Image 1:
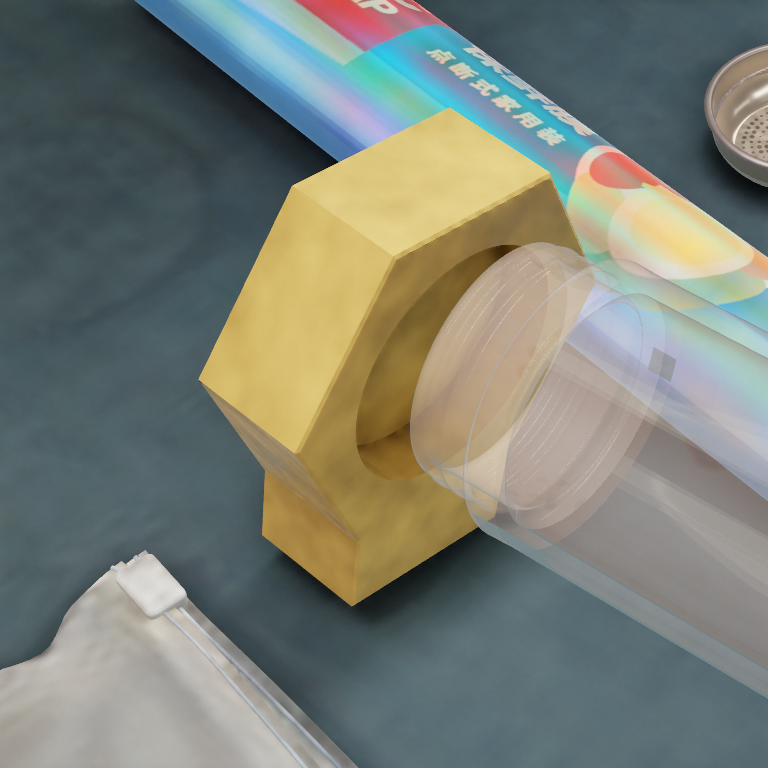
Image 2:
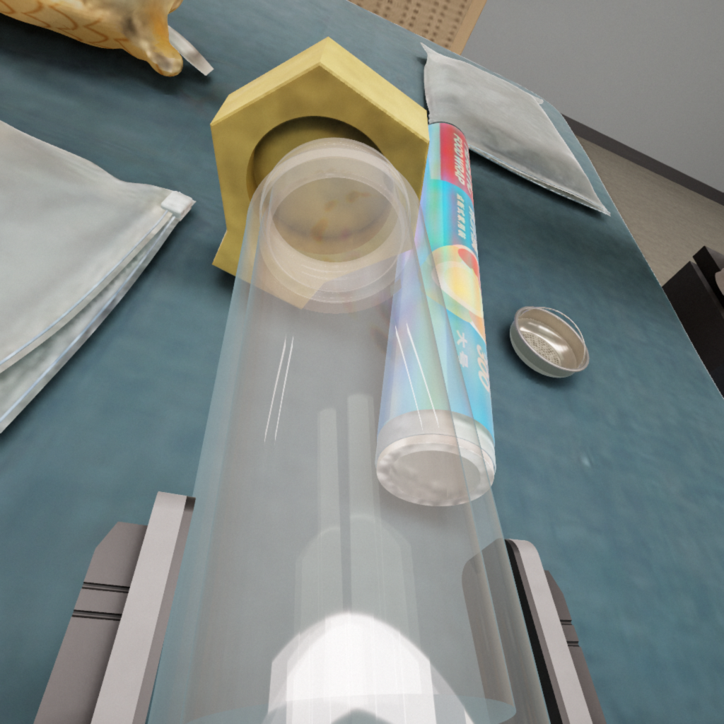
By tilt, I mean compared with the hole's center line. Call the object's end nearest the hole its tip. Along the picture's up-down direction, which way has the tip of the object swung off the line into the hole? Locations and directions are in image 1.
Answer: Downward
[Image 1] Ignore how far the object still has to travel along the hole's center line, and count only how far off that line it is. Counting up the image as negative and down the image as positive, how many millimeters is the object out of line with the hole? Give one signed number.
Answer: -5.6 mm
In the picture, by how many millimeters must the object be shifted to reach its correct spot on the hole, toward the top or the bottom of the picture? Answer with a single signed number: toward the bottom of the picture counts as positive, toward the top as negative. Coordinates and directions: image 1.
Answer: +5.6 mm
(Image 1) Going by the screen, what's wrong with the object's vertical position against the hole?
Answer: It's high
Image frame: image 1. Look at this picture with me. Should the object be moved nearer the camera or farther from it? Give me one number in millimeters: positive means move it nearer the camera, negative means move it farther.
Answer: +5.4 mm
